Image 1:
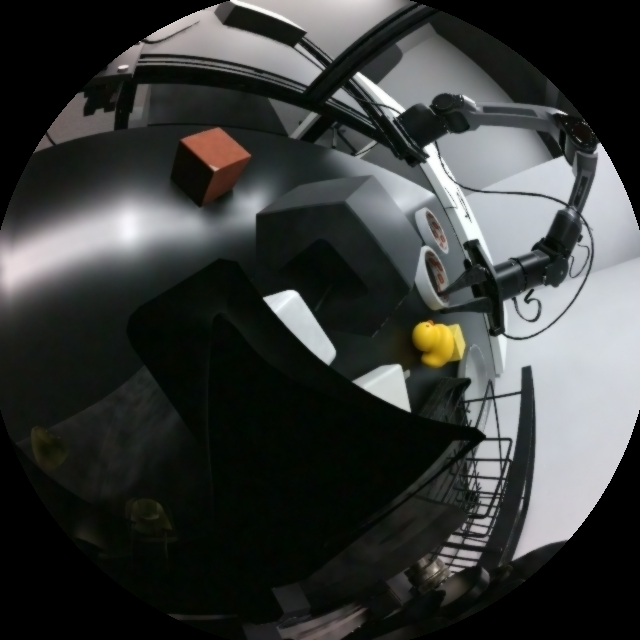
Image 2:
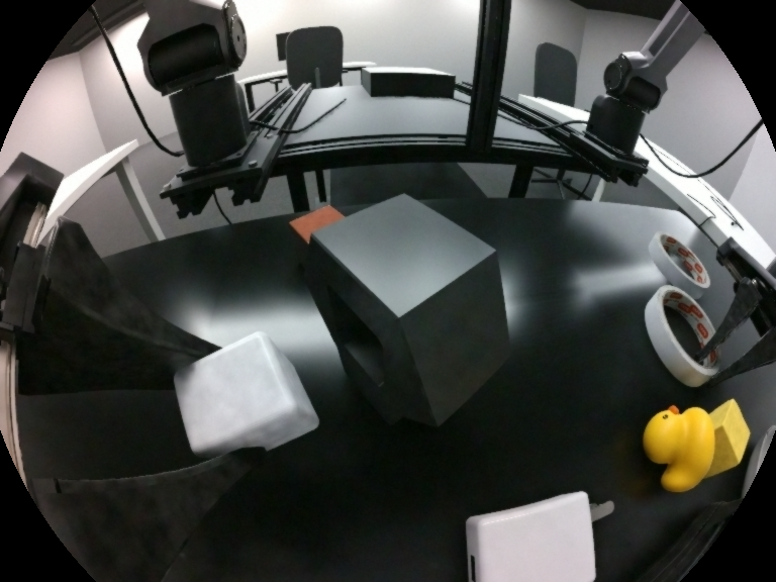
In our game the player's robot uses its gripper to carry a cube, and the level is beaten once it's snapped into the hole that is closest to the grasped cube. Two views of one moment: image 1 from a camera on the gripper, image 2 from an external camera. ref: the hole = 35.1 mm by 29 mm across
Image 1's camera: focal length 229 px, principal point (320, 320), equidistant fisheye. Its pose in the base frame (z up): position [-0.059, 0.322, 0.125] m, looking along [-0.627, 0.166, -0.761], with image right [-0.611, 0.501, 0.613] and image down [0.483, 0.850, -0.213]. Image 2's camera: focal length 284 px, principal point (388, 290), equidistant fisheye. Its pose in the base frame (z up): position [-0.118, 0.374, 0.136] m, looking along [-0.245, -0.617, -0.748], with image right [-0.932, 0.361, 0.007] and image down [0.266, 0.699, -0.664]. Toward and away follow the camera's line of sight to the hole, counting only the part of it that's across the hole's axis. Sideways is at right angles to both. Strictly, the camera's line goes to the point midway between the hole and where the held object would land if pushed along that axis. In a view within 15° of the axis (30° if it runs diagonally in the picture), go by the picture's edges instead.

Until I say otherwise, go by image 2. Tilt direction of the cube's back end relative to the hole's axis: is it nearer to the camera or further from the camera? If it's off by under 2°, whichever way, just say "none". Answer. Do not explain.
Further

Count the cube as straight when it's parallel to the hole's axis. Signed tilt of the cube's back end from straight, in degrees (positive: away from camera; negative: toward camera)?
+7°

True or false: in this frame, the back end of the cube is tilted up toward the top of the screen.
True

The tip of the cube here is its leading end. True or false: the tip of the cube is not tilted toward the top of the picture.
True

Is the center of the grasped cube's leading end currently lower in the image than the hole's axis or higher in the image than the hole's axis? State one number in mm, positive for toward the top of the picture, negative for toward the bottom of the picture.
-0.4

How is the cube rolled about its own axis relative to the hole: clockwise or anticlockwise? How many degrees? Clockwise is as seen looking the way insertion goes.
Clockwise, 8°

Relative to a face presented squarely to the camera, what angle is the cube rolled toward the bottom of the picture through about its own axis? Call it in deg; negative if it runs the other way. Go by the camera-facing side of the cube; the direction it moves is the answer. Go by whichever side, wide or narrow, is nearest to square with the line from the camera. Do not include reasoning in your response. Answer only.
-20
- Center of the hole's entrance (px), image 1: (319, 280)
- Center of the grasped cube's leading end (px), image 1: (291, 323)
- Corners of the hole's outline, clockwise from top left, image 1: (275, 272), (322, 235), (372, 292), (317, 313)
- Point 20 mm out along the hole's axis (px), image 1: (296, 314)
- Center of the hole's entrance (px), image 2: (356, 341)
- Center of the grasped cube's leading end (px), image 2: (295, 381)
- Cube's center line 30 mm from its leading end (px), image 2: (218, 417)
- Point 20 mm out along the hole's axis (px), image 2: (305, 373)
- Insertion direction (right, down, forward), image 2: [0.77, -0.47, 0.42]
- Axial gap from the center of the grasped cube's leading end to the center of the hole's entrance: 24.3 mm
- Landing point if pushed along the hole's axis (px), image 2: (356, 342)
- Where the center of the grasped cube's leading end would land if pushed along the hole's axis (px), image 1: (319, 281)
